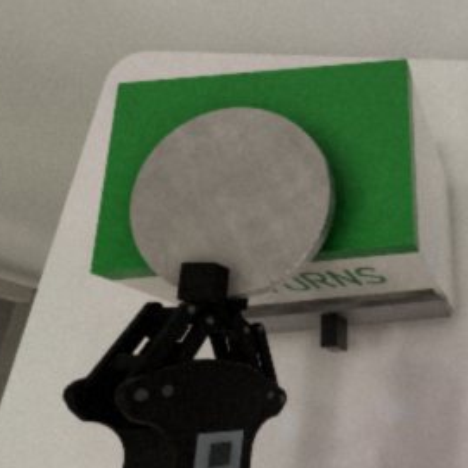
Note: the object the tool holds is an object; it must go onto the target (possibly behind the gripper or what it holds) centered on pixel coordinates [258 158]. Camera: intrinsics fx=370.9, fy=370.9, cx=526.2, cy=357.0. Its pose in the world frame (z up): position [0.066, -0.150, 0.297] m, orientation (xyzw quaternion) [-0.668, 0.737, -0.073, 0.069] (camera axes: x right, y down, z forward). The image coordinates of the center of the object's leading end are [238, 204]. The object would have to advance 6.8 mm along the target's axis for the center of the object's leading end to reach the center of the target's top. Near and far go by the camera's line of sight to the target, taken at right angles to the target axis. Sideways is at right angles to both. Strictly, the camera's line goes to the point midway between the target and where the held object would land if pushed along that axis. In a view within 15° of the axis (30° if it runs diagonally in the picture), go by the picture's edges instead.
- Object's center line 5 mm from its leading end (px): [231, 199]
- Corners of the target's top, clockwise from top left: [117, 82], [407, 57], [414, 243], [88, 273]
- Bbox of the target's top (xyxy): [88, 57, 414, 273]
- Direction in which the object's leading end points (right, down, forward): [0.02, 0.13, 0.99]
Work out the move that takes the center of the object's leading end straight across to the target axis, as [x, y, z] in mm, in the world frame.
[33.3, -3.9, 0.0]
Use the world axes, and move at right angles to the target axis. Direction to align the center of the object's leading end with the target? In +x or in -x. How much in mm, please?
+x, 33.3 mm
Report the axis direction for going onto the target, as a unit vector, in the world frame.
[0.00, 0.00, -1.00]
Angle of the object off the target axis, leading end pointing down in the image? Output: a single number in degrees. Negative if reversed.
-4
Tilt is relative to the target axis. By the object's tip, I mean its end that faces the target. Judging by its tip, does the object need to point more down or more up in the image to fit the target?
down
